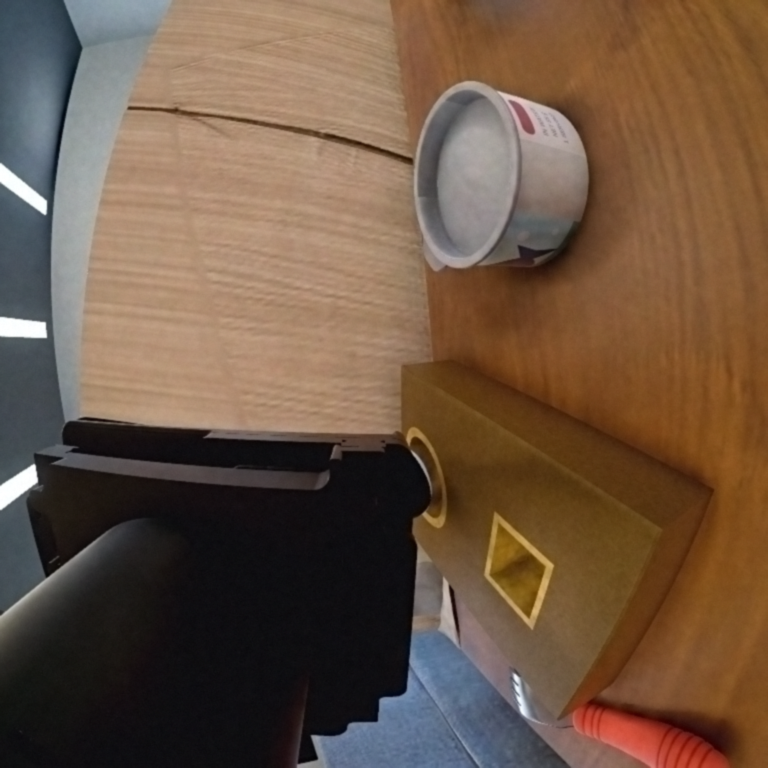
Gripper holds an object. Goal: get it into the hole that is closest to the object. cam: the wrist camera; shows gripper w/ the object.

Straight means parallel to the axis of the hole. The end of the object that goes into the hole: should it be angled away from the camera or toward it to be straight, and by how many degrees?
Toward the camera, 20°
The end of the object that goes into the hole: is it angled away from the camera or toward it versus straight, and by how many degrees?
Away from the camera, 20°
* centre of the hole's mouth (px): [424, 477]
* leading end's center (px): [410, 479]
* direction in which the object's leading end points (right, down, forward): [0.78, -0.04, 0.63]
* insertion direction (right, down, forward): [0.93, -0.13, 0.33]
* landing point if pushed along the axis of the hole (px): [424, 476]
